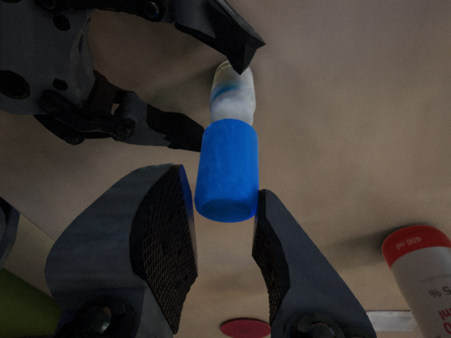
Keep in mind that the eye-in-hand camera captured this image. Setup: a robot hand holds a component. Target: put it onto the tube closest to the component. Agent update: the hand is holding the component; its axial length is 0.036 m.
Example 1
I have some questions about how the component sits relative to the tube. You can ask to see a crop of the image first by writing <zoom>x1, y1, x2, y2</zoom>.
<zoom>160, 70, 320, 230</zoom>
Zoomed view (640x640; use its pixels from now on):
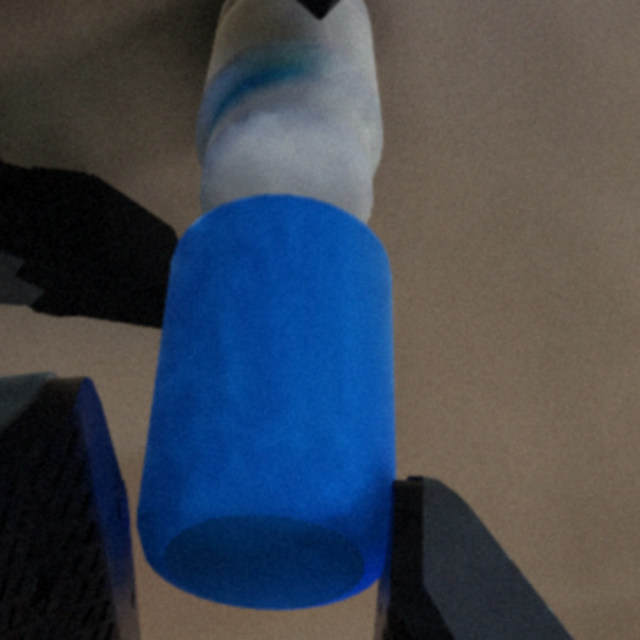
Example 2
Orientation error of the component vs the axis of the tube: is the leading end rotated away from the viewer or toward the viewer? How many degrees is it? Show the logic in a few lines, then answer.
If it were straight, the component would be seen about 32° from end-on
It's seen about 46° from end-on
Its rear end leans 46 - 32 = 14° away from the viewer, so its leading end points toward the viewer
Answer: Toward, 14 deg
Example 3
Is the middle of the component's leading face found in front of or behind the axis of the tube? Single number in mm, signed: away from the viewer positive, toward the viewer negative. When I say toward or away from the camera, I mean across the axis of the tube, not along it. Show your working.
Leading end at (280, 277), tube at (285, 202)
Gap along the axis ≈ 16.8 mm
Pushed straight on, it lands at (284, 205)
Its miss has a component of 2.7 px away from the viewer
Scale that way ≈ 7.17 px/mm
Offset = 2.7 / 7.17 = 0.4 mm
Answer: 0.4
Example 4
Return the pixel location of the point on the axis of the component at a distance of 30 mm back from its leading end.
(267, 507)
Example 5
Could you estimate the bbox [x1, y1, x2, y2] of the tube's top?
[198, 119, 373, 276]
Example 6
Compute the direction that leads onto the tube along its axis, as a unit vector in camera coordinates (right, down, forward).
[0.04, -0.63, 0.78]
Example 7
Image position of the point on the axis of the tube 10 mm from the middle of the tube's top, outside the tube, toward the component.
(283, 243)
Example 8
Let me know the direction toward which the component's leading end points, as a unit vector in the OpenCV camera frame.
[0.05, -0.80, 0.60]
